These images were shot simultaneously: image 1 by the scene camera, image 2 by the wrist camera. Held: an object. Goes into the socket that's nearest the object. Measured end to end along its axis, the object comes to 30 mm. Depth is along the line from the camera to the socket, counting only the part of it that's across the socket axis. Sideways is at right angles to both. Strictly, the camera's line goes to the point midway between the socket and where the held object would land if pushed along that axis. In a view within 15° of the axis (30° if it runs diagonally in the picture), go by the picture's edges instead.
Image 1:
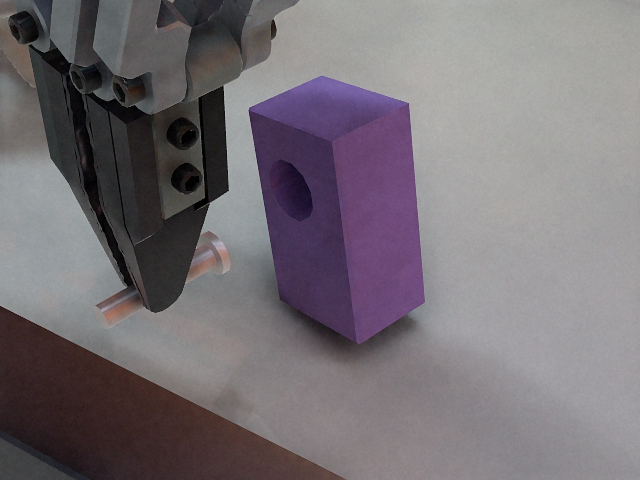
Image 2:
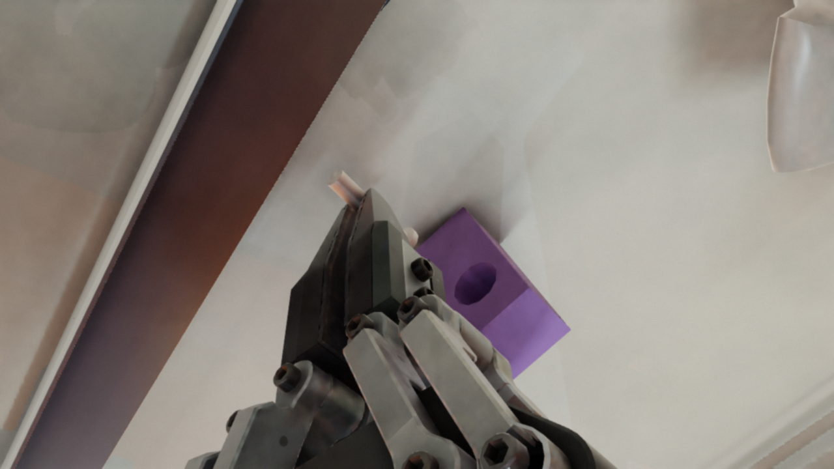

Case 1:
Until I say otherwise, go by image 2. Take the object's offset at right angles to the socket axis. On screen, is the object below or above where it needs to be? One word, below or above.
below
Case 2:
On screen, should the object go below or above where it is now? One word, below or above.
above
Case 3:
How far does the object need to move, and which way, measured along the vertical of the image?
6.0 mm toward the top
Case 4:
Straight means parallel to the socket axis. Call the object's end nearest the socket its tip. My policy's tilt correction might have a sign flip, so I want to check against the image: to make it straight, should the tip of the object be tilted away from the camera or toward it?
The tip should be tilted away from the camera.
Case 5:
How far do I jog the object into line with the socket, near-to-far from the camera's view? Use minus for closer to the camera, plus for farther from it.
-2.1 mm
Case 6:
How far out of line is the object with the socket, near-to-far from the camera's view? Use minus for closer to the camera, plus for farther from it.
+2.1 mm
